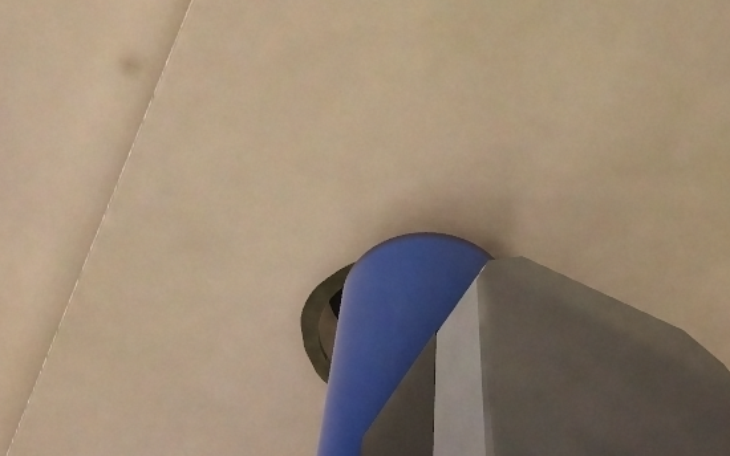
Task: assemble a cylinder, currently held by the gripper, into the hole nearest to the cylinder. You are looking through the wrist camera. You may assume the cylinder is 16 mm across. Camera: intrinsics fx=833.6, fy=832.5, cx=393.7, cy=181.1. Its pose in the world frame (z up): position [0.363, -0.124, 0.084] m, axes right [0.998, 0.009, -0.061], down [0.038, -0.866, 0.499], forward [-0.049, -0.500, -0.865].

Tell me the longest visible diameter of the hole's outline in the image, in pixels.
169 px

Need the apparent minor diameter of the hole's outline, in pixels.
130 px

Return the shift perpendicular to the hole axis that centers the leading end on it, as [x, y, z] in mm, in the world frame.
[-2.6, -9.8, 0.0]

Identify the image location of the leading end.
(427, 299)

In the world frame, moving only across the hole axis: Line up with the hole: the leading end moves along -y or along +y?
-y

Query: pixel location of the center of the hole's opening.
(401, 338)

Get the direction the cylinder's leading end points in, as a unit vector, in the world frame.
[-0.01, 0.01, -1.00]

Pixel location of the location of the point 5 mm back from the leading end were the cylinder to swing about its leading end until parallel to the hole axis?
(425, 334)

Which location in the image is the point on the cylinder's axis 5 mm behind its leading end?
(426, 334)

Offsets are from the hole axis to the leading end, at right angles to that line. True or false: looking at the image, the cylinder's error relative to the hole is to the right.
True

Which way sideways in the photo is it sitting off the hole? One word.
right

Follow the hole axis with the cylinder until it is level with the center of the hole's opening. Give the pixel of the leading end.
(428, 264)

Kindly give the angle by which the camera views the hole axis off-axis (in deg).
41°

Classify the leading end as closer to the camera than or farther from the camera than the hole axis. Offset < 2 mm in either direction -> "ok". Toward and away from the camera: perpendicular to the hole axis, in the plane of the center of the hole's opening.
closer

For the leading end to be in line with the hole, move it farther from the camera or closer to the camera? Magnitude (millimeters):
farther, 9.9 mm

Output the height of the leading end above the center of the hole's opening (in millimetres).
5.6 mm

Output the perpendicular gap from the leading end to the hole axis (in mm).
10.2 mm
